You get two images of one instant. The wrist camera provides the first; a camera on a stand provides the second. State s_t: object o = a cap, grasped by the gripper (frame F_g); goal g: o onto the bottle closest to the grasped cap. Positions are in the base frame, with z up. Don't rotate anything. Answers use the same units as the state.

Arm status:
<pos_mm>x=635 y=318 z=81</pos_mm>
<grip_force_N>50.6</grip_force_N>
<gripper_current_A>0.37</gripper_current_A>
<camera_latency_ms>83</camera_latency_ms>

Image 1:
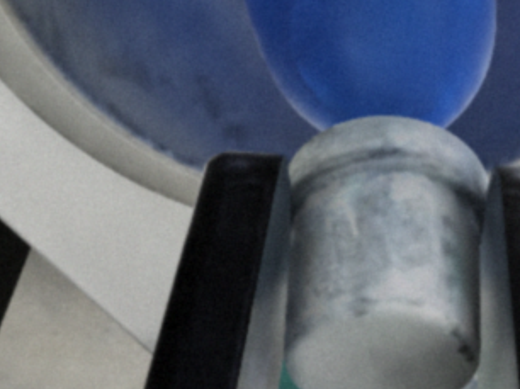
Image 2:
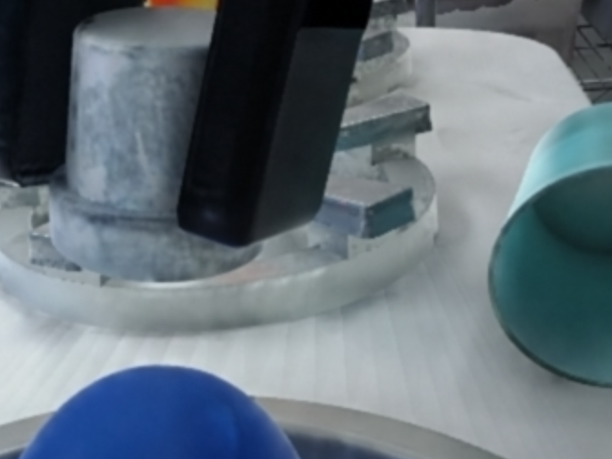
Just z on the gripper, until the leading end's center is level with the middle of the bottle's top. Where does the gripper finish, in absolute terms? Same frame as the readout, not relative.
x=635 y=318 z=60
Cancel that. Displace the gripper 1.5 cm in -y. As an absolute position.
x=635 y=303 z=81
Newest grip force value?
50.6 N
